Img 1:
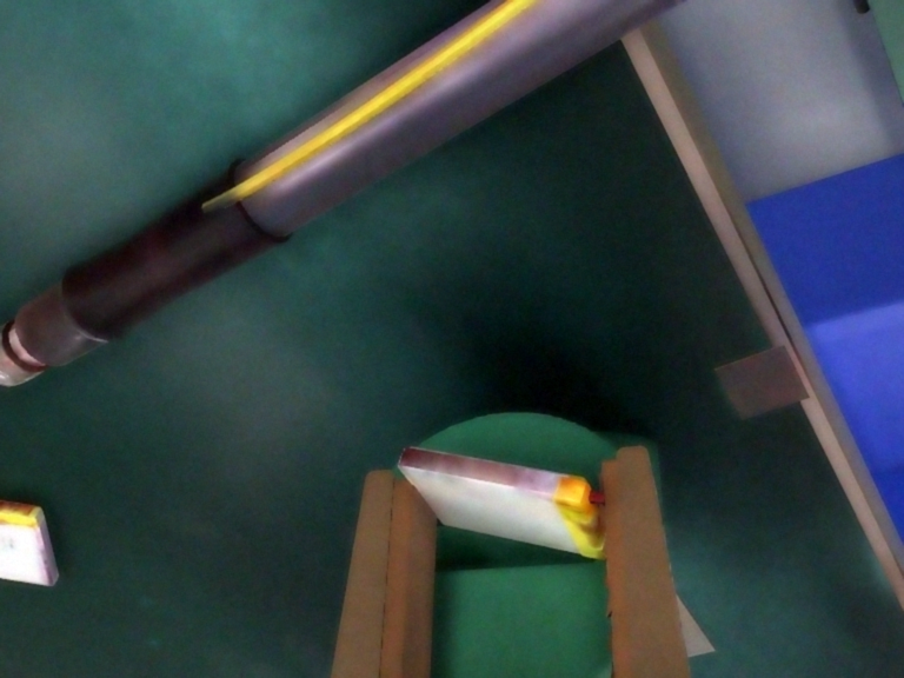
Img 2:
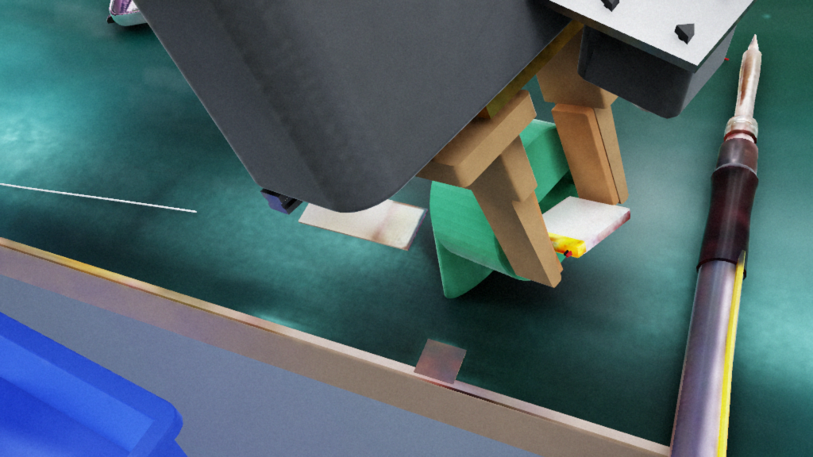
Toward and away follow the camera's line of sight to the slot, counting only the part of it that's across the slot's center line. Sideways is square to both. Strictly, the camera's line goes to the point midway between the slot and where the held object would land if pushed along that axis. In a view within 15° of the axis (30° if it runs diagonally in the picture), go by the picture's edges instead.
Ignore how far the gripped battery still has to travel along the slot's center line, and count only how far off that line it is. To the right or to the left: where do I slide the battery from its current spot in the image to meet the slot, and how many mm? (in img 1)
To the left, 4 mm

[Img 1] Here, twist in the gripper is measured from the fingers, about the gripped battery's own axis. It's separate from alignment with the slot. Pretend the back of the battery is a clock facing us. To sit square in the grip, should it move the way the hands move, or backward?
It should move backward, 17°.

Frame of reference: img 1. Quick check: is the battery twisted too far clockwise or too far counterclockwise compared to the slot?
clockwise
